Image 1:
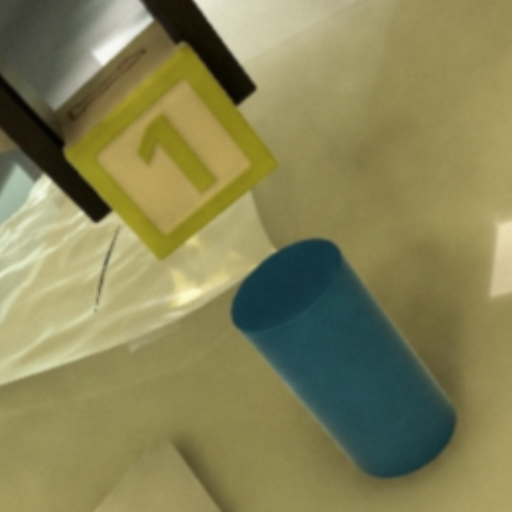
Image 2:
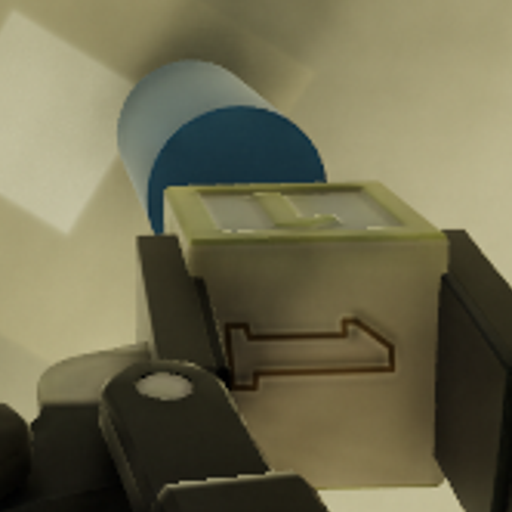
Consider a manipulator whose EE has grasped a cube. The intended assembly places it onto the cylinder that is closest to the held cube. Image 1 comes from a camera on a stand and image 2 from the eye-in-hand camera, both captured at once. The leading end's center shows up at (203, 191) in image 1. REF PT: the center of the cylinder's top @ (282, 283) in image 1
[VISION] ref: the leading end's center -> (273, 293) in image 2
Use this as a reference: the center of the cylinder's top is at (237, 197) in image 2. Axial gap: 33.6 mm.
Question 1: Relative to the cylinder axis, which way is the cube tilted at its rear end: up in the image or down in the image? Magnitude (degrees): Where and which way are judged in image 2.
Up, 2°

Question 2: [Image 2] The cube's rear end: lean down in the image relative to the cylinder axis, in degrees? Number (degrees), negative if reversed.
-2

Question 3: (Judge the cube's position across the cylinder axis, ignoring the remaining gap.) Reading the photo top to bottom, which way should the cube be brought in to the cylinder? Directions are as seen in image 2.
Toward the top

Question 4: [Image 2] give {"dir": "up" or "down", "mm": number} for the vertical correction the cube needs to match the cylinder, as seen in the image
{"dir": "up", "mm": 6}

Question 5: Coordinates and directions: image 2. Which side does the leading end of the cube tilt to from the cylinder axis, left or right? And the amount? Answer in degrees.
Right, 1°

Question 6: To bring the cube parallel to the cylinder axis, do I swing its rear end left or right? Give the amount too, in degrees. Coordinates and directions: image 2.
Right, 1°

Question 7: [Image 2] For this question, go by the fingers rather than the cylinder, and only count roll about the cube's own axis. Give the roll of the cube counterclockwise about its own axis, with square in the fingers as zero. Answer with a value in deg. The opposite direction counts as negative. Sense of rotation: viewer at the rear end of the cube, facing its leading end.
1
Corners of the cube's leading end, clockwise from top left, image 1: (137, 212), (240, 123), (282, 166), (161, 265)
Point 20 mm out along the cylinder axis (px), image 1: (234, 223)
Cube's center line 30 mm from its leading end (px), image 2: (320, 362)
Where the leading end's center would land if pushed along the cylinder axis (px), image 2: (233, 231)
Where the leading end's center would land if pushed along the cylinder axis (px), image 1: (287, 296)

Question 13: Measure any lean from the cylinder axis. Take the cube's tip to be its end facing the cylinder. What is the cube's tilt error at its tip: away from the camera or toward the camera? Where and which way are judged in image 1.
The tip is off by 2° toward the camera.

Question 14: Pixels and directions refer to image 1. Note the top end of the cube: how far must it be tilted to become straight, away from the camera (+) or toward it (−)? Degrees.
-2°
